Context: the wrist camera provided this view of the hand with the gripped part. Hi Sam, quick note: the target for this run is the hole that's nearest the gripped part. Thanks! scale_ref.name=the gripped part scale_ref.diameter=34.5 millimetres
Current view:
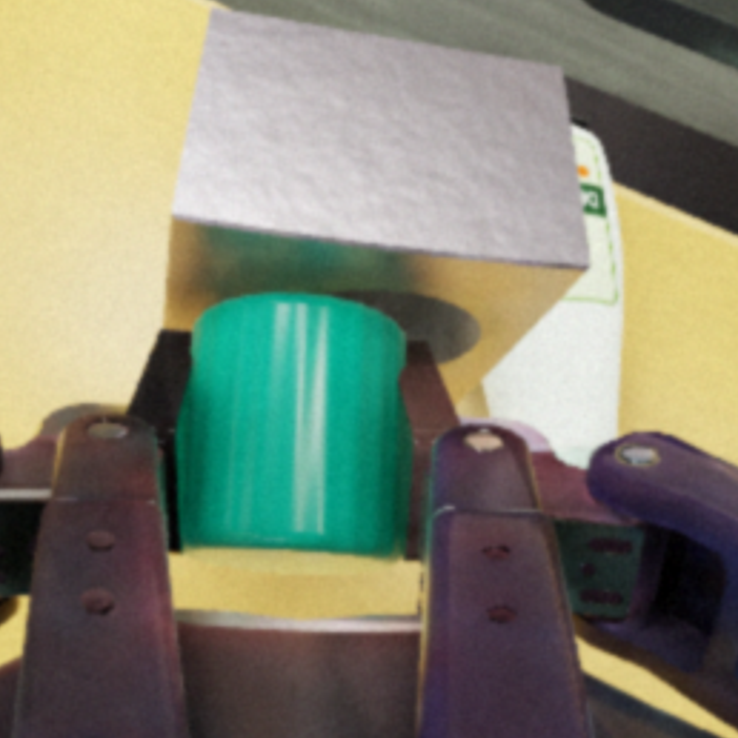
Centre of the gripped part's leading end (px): x=299, y=332
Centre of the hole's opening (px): x=373, y=336
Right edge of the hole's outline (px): x=480, y=338
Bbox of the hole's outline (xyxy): [264, 289, 481, 373]
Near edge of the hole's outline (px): x=379, y=289
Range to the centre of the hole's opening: 15.2 cm
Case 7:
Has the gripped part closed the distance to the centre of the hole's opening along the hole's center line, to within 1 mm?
No
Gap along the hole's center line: 3 mm
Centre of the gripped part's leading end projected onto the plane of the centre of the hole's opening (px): x=300, y=314
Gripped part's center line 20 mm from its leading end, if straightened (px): x=291, y=448
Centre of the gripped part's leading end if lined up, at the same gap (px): x=372, y=353
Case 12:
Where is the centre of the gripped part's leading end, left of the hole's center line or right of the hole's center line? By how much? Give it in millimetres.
12 mm left
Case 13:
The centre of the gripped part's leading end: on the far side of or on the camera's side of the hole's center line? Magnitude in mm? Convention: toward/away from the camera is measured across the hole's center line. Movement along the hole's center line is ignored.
8 mm to the camera's side
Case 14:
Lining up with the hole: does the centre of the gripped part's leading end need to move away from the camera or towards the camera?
Away
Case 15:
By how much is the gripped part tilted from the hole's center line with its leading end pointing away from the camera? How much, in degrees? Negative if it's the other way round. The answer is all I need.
0
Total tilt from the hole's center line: 1 degree
